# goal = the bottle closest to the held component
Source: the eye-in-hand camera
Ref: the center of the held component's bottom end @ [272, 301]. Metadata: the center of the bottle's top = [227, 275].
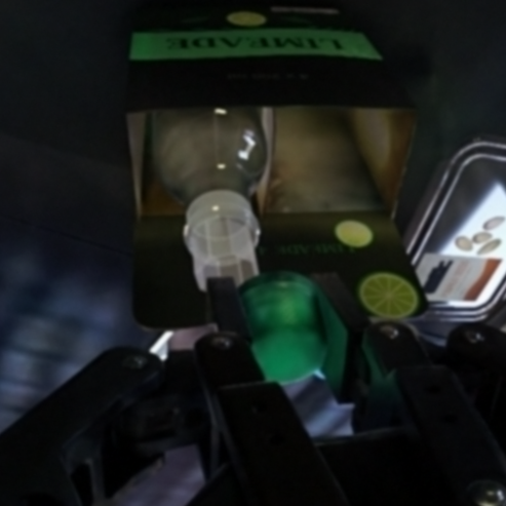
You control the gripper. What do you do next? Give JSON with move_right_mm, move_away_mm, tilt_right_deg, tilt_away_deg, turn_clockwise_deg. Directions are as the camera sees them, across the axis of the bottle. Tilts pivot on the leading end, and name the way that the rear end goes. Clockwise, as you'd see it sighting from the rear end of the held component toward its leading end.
{"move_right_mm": -12.1, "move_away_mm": 7.2, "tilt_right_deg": 1, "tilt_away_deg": 1, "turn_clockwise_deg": 0}
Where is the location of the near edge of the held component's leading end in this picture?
[269, 271]
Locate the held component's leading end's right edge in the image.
[316, 294]
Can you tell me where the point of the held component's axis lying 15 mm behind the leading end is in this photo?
[280, 342]
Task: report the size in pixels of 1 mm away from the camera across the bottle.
2.2
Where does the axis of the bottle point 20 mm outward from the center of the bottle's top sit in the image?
[234, 323]
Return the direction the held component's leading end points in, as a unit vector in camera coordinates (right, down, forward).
[0.00, -0.57, 0.82]
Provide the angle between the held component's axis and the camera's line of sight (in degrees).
49
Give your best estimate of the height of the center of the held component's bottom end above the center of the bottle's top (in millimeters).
20.3
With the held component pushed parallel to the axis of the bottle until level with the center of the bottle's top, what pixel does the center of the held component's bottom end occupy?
[262, 252]
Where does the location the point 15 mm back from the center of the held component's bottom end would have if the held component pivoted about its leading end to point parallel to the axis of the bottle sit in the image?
[280, 343]
